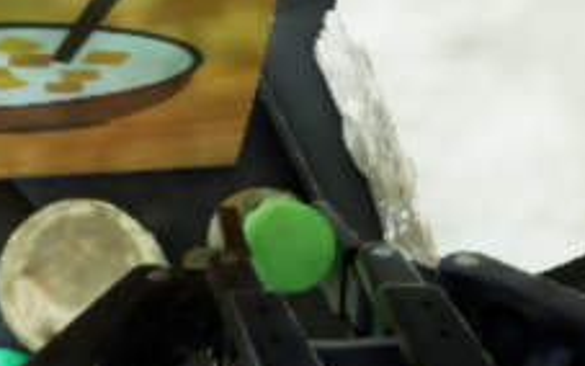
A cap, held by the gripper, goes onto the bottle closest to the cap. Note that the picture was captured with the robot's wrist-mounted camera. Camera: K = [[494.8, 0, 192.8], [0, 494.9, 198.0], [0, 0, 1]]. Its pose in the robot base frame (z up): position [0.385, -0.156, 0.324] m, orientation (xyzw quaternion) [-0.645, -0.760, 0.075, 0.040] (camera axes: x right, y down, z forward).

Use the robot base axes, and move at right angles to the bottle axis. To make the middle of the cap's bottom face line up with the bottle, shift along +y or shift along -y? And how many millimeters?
-y, 0.6 mm

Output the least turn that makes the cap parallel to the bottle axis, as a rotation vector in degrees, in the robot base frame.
[5, -11, 0]

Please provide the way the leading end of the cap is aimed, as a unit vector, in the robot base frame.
[-0.19, -0.09, -0.98]

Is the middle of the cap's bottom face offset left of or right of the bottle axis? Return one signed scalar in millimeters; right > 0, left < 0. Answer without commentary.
-0.5

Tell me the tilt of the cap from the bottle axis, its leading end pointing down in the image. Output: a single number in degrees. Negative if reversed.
-12

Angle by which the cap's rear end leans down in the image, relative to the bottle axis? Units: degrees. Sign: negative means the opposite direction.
12

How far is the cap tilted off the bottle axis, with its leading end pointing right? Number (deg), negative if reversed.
-3

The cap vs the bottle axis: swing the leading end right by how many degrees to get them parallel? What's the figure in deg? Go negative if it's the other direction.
3

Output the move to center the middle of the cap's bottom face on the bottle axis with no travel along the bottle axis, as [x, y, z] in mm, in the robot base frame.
[-6.7, -0.6, 0.0]

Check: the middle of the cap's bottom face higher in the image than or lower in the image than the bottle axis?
Lower

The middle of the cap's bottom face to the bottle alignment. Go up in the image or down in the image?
Up

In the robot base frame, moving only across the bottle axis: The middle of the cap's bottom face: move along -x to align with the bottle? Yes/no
Yes

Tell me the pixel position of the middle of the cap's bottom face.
(280, 241)

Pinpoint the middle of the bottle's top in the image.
(280, 222)

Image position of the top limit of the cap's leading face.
(281, 200)

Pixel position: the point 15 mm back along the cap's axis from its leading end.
(291, 248)

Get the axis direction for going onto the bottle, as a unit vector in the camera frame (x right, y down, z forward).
[0.04, 0.17, 0.99]

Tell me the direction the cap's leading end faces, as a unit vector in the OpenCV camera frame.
[-0.02, -0.04, 1.00]

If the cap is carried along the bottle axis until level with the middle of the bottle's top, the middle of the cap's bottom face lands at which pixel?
(279, 242)

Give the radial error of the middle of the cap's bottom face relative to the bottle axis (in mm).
6.7 mm
